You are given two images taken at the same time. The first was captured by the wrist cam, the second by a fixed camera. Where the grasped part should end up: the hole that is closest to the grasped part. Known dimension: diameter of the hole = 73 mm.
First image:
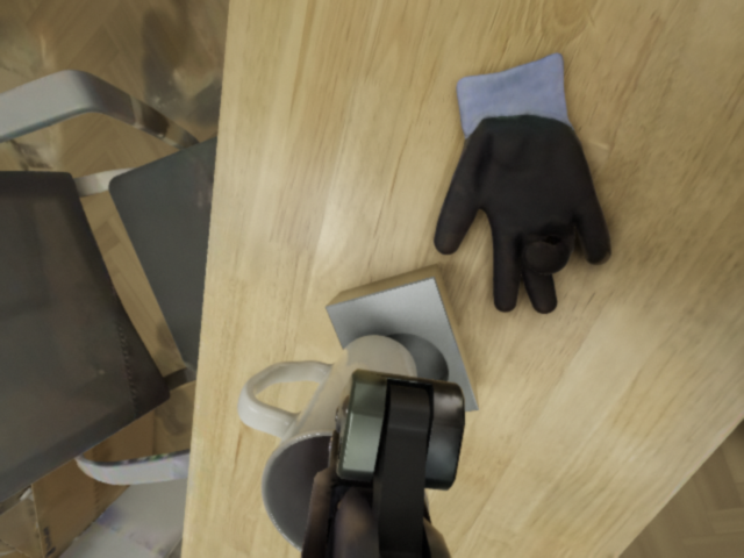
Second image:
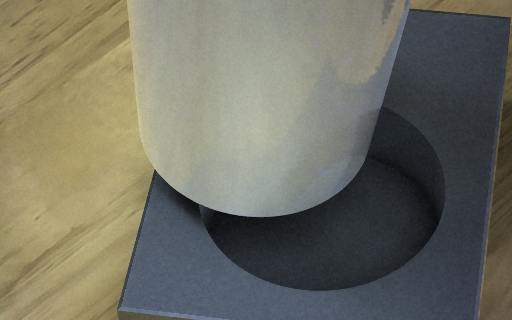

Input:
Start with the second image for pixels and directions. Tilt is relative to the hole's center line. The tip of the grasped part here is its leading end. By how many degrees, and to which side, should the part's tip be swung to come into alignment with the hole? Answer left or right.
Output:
7 degrees, right
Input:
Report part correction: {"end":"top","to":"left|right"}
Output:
{"end":"top","to":"left"}
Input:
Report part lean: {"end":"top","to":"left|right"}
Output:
{"end":"top","to":"right"}
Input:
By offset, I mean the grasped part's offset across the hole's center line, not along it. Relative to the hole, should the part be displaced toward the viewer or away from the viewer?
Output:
Toward the viewer
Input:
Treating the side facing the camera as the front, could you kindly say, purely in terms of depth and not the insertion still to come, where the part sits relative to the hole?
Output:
Behind it
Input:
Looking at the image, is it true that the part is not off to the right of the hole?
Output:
Yes
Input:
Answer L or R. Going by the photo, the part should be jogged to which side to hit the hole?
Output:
R
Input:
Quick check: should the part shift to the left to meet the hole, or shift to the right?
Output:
It should shift to the right.
